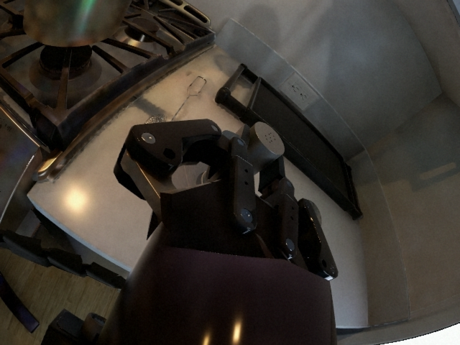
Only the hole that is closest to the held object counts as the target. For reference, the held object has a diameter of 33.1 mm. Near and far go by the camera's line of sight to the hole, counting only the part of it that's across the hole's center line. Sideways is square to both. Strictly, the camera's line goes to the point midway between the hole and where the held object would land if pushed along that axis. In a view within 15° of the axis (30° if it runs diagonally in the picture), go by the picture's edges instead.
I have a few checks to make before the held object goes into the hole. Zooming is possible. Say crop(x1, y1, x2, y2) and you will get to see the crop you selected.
crop(170, 100, 300, 230)
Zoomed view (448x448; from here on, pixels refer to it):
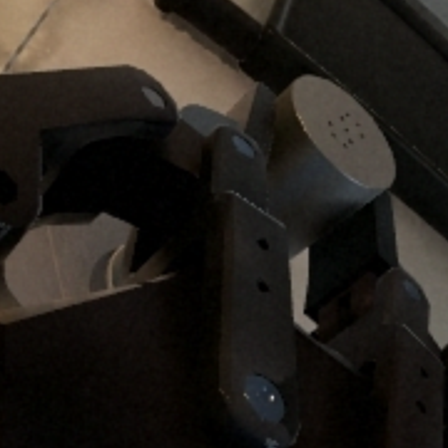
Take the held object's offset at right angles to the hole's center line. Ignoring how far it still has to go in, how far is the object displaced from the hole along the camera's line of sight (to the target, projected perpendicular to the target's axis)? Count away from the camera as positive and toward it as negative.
+3.2 mm
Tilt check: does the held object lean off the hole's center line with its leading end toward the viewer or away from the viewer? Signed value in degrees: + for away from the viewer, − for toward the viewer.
-0.9
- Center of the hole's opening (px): (143, 300)
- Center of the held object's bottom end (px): (154, 291)
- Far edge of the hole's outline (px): (176, 272)
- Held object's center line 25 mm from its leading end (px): (204, 250)
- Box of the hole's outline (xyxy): [89, 247, 193, 355]
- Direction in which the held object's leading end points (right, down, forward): [-0.58, 0.49, 0.65]
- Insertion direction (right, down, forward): [-0.58, 0.49, 0.66]
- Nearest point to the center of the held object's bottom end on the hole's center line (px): (148, 296)
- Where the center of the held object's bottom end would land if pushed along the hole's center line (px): (150, 295)
